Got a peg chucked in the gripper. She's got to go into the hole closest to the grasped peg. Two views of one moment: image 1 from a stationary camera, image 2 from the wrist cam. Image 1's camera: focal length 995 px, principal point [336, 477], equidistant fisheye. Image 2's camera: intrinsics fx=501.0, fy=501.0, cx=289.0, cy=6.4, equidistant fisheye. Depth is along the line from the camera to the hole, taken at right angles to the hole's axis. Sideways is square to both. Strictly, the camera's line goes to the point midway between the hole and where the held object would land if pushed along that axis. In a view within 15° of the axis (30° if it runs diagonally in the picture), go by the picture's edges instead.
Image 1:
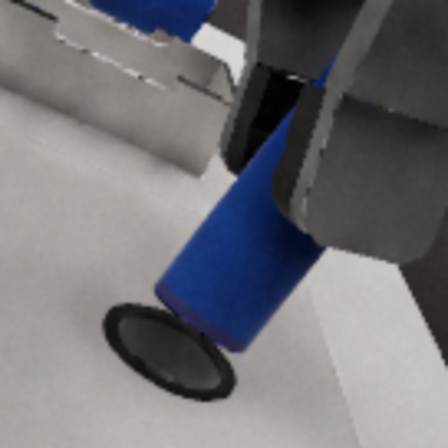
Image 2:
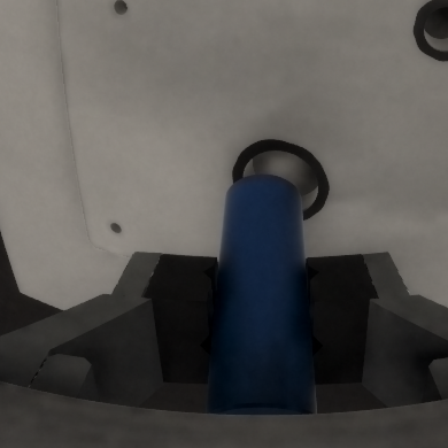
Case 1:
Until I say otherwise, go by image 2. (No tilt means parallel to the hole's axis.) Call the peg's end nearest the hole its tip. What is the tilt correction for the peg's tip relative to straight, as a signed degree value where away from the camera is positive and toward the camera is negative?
+5°

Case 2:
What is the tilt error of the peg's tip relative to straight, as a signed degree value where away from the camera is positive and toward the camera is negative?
-5°

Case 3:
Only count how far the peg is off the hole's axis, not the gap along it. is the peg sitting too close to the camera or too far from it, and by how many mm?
too far from the camera, 1 mm

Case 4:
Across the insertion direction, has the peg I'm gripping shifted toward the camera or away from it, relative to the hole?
It has shifted away from the camera.

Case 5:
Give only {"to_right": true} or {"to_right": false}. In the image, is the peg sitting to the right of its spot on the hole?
{"to_right": false}

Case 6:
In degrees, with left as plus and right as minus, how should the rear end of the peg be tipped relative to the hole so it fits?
+17°

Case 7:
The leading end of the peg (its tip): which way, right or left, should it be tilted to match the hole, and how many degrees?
Right, 17°
